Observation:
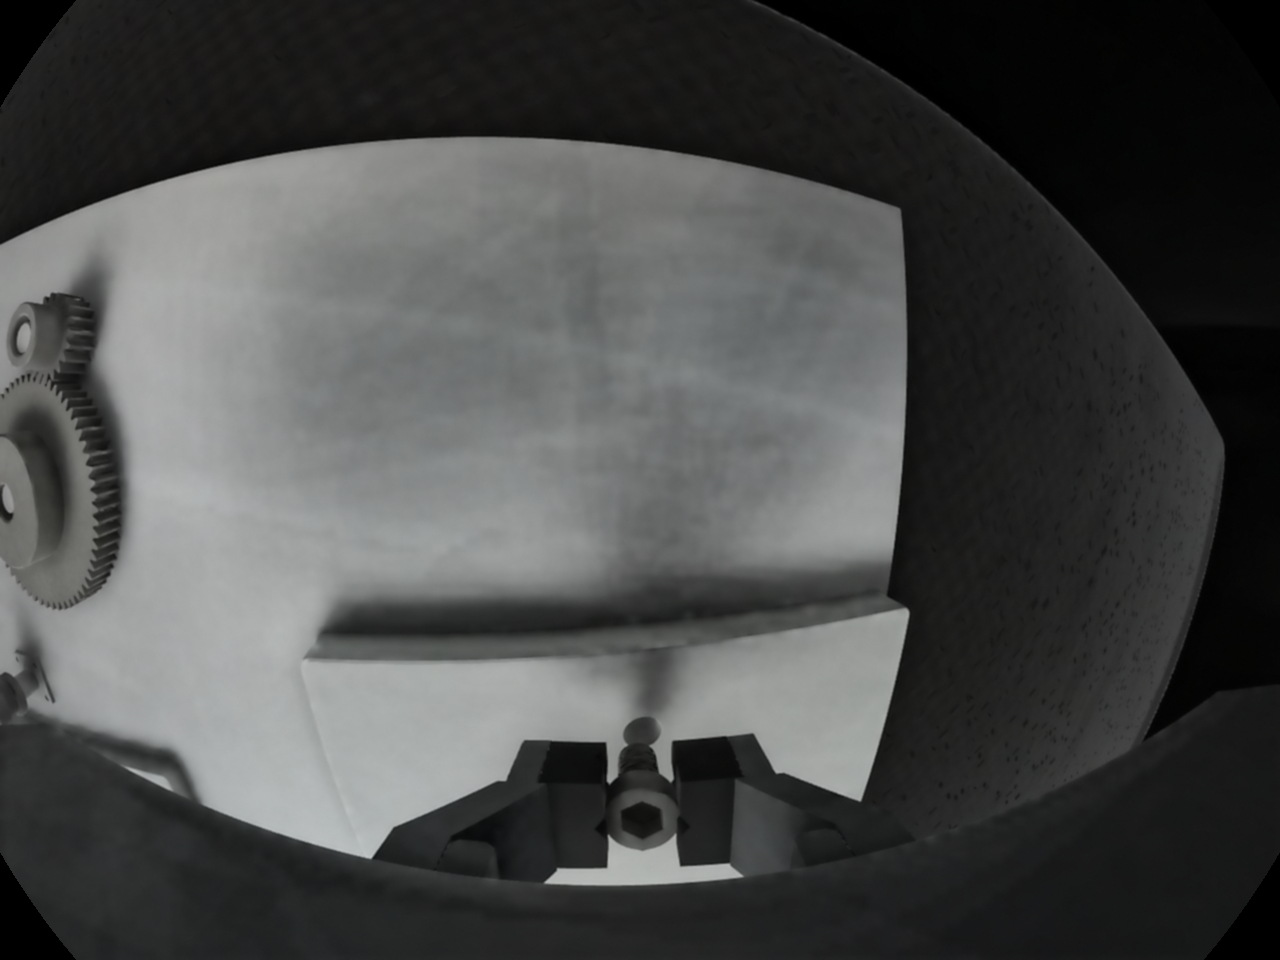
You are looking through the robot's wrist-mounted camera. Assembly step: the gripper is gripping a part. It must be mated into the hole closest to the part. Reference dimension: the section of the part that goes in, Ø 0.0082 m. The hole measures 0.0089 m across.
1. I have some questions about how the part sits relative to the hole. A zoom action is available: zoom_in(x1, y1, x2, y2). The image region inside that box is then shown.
zoom_in(530, 630, 750, 850)
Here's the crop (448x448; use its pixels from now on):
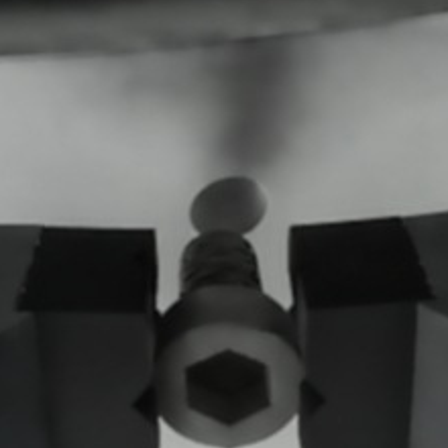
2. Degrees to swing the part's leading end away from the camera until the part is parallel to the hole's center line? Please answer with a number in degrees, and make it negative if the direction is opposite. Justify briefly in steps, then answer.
Leading end at [218, 262]
20 mm back along its center line: [224, 344]
If it were straight, that would be at [271, 391]
The difference has a component of 50.1 px closer to the camera
At about 7.1 px/mm, that's 50.1 / 7.1 = 7.1 mm
Its rear end leans asin(7.1 / 20) = 21° that way, so its leading end points farther from the camera
Answer: -21
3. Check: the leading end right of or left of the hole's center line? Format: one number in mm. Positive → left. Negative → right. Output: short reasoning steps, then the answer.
Leading end at [218, 262], hole at [229, 209]
Gap along the axis ≈ 8.9 mm
Pushed straight in, it lands at [199, 214]
Its miss has a component of 30.3 px left
Scale that way ≈ 8.83 px/mm
Offset = 30.3 / 8.83 = 3.4 mm
Answer: +3.4
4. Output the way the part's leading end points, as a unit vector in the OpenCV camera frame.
[-0.03, 0.16, 0.99]
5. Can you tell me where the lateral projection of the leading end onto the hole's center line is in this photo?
[250, 256]
